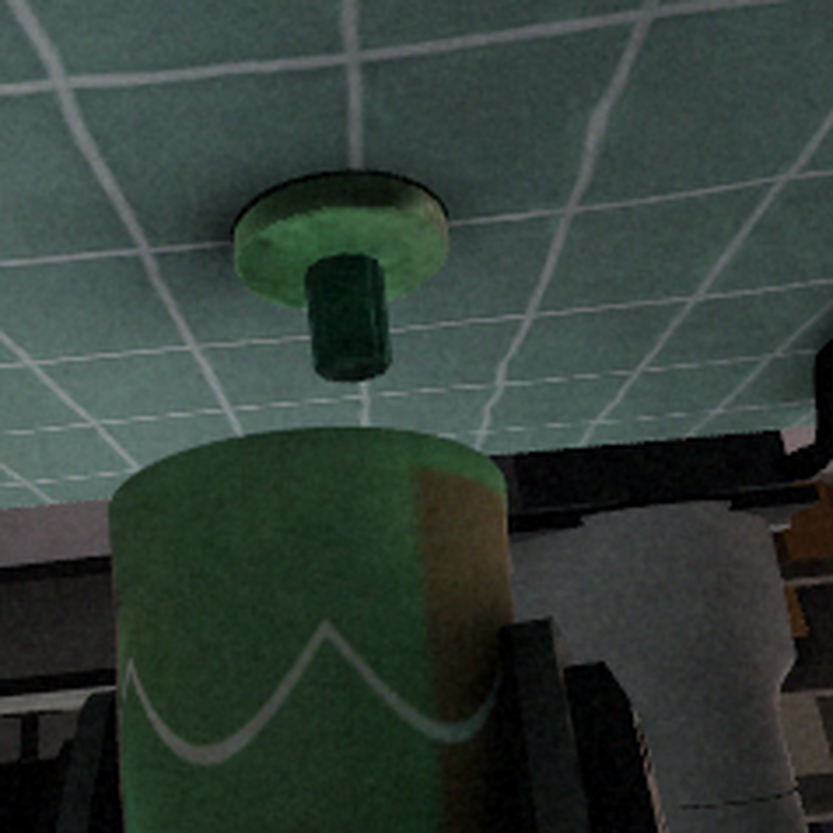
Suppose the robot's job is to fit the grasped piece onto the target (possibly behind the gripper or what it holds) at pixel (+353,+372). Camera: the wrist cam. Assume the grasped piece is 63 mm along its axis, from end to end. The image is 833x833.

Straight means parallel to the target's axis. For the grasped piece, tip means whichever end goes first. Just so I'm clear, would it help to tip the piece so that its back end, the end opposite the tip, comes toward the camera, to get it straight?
No

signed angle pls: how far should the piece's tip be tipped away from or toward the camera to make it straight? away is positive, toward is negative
-6°

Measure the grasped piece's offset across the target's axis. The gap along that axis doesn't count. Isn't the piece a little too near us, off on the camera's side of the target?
Yes

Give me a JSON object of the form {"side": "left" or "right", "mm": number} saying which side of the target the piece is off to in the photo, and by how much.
{"side": "left", "mm": 9}
